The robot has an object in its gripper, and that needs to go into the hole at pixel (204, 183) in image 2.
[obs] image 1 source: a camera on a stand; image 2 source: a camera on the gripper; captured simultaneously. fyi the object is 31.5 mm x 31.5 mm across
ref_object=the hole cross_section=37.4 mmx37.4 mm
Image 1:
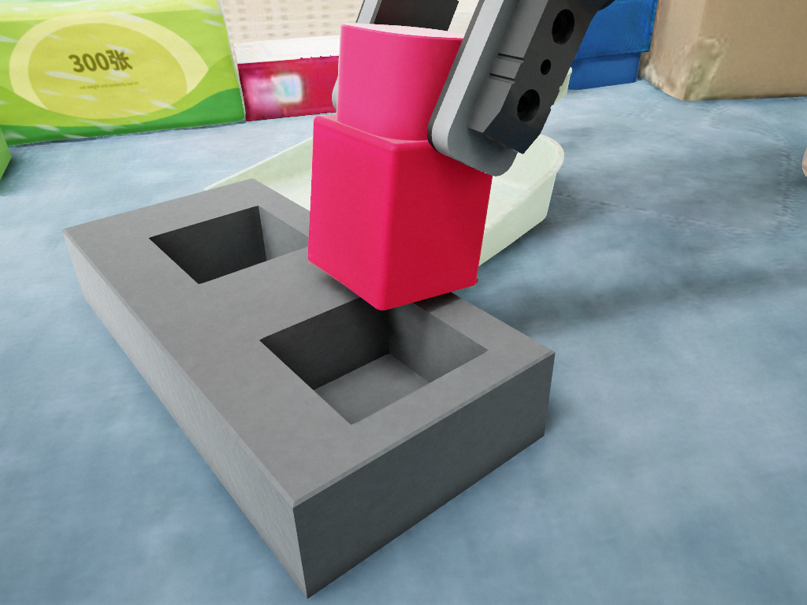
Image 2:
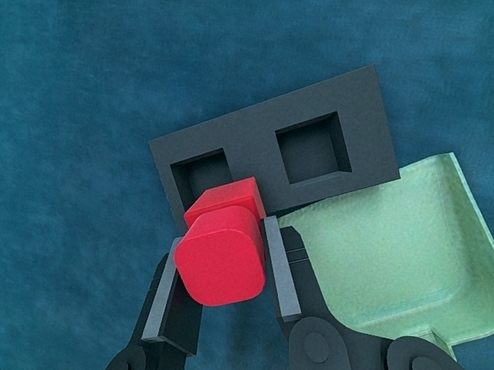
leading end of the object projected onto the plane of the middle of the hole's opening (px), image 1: [392, 287]
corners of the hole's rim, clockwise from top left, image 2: [169, 164], [222, 147], [240, 203], [187, 218]
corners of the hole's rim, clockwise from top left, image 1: [258, 339], [386, 286], [489, 350], [351, 425]
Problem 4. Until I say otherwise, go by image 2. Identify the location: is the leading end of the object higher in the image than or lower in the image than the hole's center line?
lower
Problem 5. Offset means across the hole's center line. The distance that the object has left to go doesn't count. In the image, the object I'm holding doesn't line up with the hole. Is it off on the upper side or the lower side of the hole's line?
lower
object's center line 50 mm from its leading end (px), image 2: [223, 256]
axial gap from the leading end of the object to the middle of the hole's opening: 4.1 mm
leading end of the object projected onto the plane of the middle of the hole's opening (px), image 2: [238, 205]
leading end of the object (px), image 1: [391, 273]
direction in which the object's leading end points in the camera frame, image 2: [0.05, -0.26, 0.97]
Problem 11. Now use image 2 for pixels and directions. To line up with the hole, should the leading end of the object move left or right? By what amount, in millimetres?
left, 22.0 mm
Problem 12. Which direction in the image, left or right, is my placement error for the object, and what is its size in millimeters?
Right, 22.0 mm
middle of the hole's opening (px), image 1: [371, 345]
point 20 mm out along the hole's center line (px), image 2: [192, 188]
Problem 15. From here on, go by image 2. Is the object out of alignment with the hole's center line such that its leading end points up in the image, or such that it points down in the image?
up
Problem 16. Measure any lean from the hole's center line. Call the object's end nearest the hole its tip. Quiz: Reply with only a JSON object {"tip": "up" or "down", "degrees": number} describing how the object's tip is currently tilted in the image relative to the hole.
{"tip": "up", "degrees": 8.0}
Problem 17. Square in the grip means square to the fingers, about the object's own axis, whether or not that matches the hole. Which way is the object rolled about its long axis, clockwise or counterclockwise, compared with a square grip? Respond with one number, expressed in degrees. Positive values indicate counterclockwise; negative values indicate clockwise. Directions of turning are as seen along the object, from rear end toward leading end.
1.4
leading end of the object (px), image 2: [237, 206]
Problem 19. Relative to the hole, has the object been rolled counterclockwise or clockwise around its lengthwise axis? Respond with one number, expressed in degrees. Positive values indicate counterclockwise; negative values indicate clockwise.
-0.4
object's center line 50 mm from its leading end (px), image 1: [410, 68]
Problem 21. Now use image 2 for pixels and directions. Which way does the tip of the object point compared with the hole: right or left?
Left
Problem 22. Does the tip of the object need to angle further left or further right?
Further right
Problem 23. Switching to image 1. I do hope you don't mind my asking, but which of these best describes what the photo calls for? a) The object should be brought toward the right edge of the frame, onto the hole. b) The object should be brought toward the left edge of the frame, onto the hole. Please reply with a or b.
b
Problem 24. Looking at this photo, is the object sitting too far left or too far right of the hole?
It's sitting too far right.
